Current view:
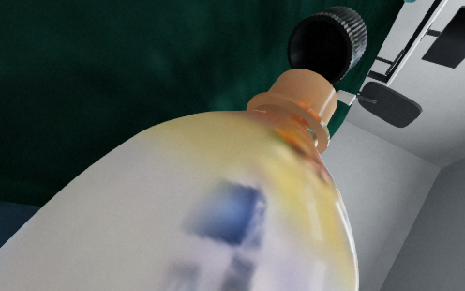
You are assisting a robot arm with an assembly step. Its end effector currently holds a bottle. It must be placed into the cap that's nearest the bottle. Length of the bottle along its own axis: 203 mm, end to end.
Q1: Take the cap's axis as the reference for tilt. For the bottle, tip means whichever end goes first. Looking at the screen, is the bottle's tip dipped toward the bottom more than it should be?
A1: No
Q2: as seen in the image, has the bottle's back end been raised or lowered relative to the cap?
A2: it's been lowered.
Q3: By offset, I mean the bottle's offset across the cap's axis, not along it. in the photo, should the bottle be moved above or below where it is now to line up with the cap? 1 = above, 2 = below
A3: 1
